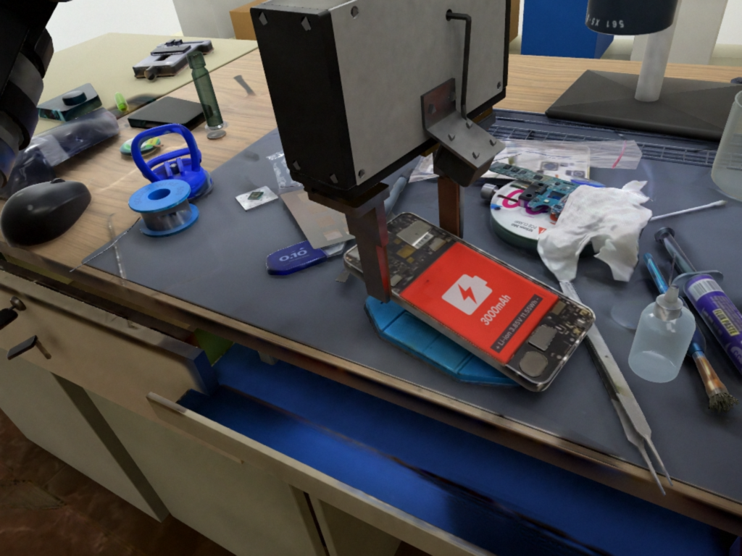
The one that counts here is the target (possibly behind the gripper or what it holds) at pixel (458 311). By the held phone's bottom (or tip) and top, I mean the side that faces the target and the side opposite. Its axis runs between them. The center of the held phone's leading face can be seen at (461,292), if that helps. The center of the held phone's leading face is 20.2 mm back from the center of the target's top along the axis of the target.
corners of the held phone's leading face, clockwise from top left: (338,266), (404,214), (596,321), (539,398)
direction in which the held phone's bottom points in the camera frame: [-0.02, 0.68, 0.73]
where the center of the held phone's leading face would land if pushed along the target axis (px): (461,315)
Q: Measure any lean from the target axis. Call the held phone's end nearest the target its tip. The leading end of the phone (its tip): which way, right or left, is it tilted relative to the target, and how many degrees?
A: Left, 8°
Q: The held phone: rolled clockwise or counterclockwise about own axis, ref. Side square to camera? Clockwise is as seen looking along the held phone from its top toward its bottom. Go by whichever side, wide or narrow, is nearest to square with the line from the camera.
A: clockwise
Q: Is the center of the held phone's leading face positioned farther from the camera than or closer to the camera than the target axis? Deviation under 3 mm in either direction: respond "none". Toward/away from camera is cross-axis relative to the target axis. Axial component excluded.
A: closer
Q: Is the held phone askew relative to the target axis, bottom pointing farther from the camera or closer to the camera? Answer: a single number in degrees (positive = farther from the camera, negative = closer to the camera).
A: 7
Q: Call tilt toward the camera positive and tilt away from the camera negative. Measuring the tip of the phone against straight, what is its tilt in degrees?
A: -7°
